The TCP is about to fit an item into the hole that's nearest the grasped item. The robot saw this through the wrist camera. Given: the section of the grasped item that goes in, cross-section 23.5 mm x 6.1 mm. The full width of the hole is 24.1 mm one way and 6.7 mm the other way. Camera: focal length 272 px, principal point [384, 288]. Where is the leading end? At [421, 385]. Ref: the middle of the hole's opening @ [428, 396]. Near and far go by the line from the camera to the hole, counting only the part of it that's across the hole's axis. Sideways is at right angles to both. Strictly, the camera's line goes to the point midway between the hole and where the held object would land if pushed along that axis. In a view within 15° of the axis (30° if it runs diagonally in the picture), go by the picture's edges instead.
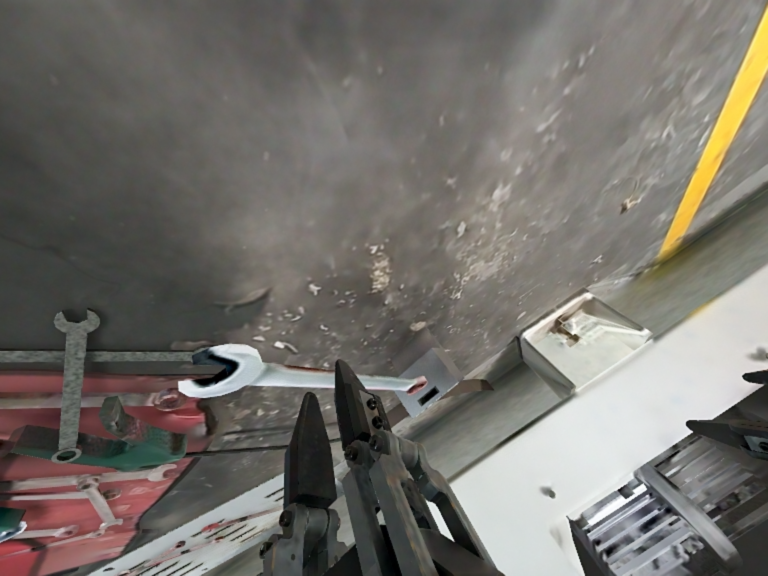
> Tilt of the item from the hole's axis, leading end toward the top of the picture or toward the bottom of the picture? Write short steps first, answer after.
Leading end at [421, 385]
50 mm back along its center line: [397, 384]
If it were straight, that would be at [402, 393]
The difference has a component of 10.4 px toward the top of the picture
At about 1.21 px/mm, that's 10.4 / 1.21 = 8.6 mm
Its back end leans asin(8.6 / 50) = 10° that way, so its leading end points toward the bottom of the picture
Final answer: down

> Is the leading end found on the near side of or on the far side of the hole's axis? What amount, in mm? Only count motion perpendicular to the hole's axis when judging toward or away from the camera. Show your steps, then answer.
Leading end at [421, 385], hole at [428, 396]
Gap along the axis ≈ 35.2 mm
Pushed straight in, it lands at [430, 381]
Its miss has a component of 8.3 px to the near side
Scale that way ≈ 0.83 px/mm
Offset = 8.3 / 0.83 = 10.0 mm
Final answer: 10.0 mm to the near side
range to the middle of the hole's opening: 33.7 cm
